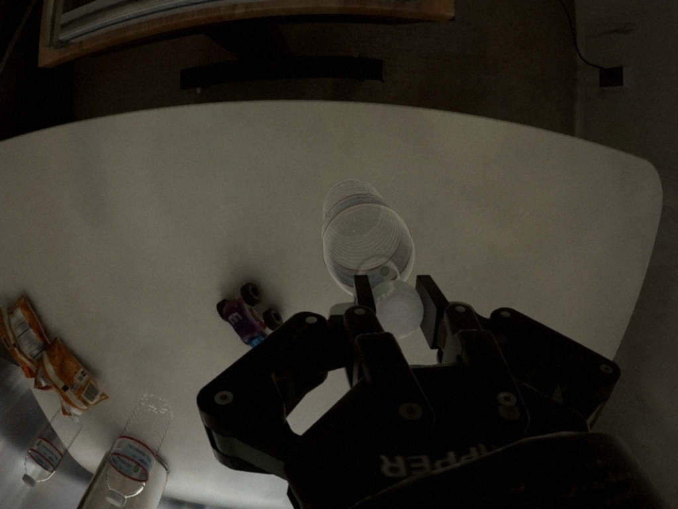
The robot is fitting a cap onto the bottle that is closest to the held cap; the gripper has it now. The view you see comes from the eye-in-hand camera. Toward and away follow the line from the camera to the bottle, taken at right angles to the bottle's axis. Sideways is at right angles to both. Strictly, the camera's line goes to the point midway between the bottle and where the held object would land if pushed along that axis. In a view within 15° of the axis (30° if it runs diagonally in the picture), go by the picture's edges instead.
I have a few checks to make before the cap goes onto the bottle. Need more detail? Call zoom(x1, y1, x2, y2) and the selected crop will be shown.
zoom(330, 240, 450, 360)
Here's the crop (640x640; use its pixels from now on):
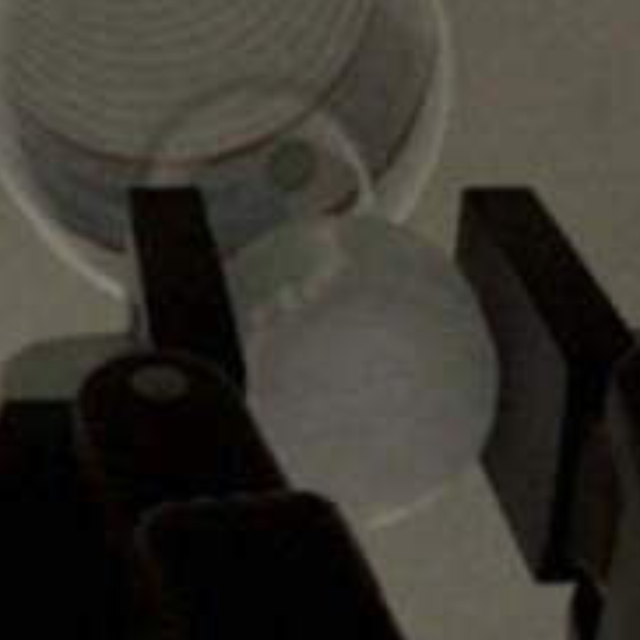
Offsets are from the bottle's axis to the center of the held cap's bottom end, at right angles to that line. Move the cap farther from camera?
No
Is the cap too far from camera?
Yes
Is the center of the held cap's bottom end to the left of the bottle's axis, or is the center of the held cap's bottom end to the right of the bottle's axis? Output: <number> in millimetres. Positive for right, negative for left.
2.0
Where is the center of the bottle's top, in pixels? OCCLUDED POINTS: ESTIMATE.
[271, 239]
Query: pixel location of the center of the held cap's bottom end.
[331, 350]
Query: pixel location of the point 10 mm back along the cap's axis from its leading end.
[350, 403]
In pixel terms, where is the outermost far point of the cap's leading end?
[372, 468]
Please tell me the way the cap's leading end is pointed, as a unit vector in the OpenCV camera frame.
[-0.02, -0.34, 0.94]
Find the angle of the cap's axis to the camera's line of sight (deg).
30 degrees
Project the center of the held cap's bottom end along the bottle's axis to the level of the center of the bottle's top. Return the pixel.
[302, 270]
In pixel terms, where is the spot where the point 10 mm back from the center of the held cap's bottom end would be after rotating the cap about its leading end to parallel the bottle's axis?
[351, 404]
